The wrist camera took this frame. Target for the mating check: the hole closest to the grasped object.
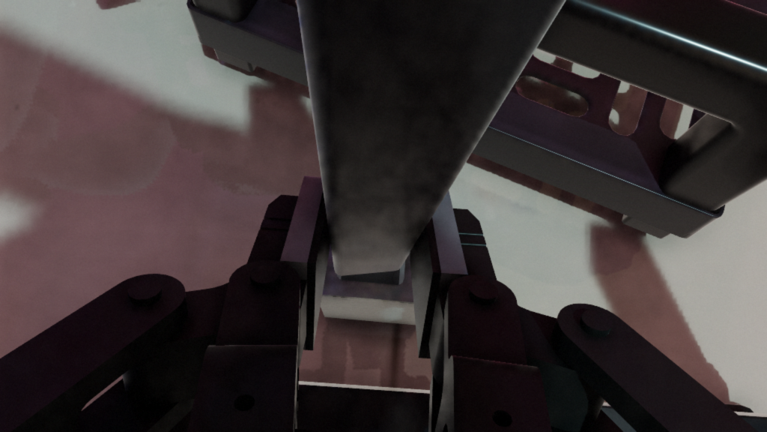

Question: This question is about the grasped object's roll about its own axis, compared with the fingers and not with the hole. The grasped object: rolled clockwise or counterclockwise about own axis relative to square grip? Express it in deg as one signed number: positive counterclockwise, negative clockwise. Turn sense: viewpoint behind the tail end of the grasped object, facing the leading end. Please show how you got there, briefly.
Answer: Across its leading end, its midline runs from [332, 243] to [398, 237]
Square in the fingers, that would run from [332, 237] to [398, 242]
So it's rolled about 9° counterclockwise
Answer: 9

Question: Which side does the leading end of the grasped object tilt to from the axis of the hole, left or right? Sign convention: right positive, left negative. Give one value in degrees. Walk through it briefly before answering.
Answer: Leading end at [365, 240]
50 mm back along its center line: [372, 197]
If it were straight, that would be at [367, 181]
The difference has a component of 4.9 px right
At about 4.3 px/mm, that's 4.9 / 4.3 = 1.1 mm
Its tail end leans asin(1.1 / 50) = 1° that way, so its leading end points left
Answer: -1

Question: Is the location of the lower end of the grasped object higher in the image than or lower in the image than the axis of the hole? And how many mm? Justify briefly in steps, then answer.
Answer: Leading end at [365, 240], hole at [372, 249]
Gap along the axis ≈ 10.3 mm
Pushed straight in, it lands at [365, 248]
Its miss has a component of 1.2 px toward the top of the picture
Scale that way ≈ 2.89 px/mm
Offset = 1.2 / 2.89 = 0.4 mm
Answer: Higher, 0.4 mm

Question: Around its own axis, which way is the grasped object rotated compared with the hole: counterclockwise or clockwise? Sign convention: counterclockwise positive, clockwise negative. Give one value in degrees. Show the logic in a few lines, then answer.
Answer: Across its leading end, its midline runs from [332, 243] to [398, 237]
Matched to the hole, that would run from [332, 236] to [398, 243]
So it's rolled about 11° counterclockwise
Answer: 11

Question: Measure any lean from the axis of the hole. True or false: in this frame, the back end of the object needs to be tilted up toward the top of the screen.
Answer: True

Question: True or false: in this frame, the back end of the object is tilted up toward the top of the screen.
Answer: False
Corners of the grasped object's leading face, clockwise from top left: [329, 210], [395, 205], [402, 270], [334, 276]
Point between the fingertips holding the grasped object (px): [372, 229]
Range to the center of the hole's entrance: 18.9 cm
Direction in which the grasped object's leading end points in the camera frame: [-0.06, 0.24, 0.97]
